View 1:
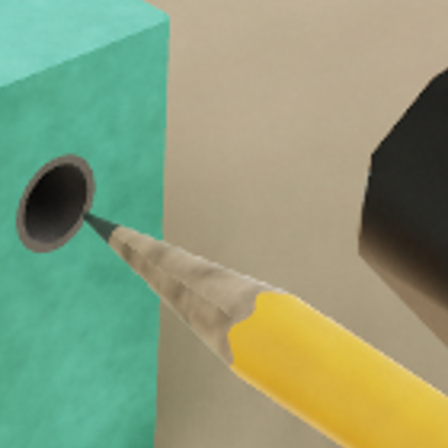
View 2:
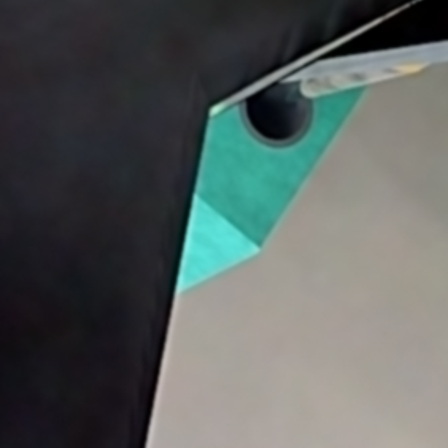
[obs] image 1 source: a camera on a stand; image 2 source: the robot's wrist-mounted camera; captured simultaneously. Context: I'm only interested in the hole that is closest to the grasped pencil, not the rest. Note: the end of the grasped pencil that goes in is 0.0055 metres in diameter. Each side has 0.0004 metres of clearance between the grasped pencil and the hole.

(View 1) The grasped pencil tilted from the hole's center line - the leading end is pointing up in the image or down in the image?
up
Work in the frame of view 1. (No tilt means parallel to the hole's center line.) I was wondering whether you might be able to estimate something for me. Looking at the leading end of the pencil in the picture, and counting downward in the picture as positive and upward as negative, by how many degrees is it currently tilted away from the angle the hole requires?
-4°
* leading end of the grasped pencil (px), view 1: (84, 214)
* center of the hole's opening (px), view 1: (55, 203)
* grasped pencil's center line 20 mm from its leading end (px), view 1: (265, 335)
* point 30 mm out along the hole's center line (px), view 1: (339, 361)
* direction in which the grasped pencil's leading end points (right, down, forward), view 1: [-0.67, -0.46, 0.58]
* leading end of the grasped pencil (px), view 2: (287, 99)
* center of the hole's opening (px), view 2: (276, 107)
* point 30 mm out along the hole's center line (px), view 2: (436, 13)
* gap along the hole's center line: 2.9 mm
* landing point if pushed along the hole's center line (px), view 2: (273, 108)
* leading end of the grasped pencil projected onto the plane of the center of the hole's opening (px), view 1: (57, 200)
